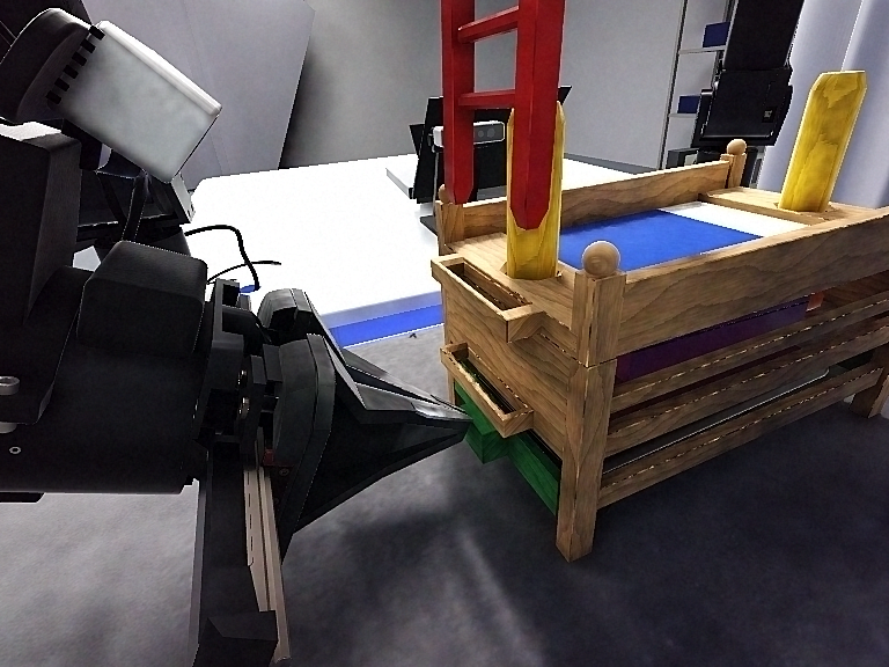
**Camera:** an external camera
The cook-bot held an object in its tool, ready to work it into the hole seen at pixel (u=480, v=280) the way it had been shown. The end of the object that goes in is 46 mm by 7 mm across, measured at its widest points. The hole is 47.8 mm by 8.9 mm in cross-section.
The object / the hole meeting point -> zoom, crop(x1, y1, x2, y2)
crop(290, 0, 790, 500)
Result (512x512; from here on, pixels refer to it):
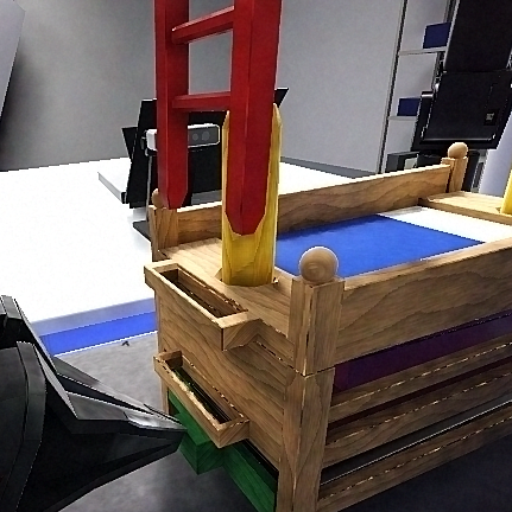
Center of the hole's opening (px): (194, 286)
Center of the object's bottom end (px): (203, 219)
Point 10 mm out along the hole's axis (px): (193, 258)
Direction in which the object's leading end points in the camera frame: [0.02, 0.90, 0.44]
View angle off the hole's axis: 68°
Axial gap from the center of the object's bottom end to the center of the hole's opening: 27.4 mm
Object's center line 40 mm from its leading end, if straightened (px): (200, 50)
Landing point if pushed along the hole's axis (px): (205, 308)
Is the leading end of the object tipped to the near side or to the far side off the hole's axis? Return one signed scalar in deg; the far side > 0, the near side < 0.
-3
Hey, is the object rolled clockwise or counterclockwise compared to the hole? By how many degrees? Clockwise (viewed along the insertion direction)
Counterclockwise, 2°
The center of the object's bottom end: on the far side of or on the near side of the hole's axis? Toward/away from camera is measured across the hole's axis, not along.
Near side
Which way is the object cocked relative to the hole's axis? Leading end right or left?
Left
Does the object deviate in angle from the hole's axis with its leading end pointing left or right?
Left
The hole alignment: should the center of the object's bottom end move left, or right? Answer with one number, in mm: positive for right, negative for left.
-3.3
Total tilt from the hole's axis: 4°
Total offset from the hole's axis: 18.5 mm
